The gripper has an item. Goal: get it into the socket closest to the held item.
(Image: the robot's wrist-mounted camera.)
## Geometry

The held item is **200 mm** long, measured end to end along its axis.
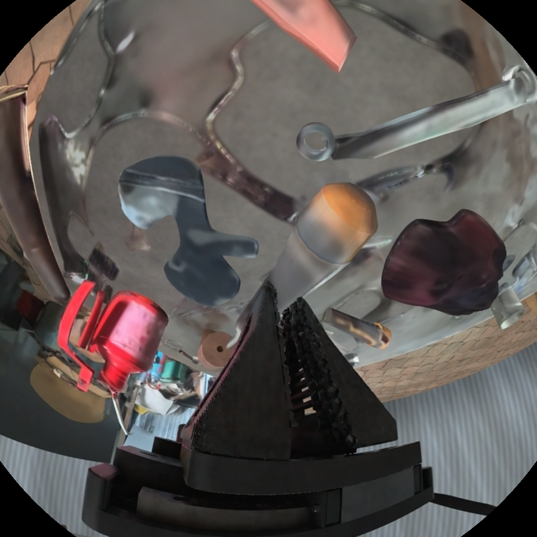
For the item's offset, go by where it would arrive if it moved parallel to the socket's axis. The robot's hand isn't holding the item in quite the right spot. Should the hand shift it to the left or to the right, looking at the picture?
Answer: It should shift it to the left.

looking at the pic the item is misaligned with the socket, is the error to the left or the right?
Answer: to the right

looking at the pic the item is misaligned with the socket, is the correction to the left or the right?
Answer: to the left

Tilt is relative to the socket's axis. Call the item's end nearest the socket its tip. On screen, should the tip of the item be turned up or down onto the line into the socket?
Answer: up

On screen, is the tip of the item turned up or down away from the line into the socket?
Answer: down
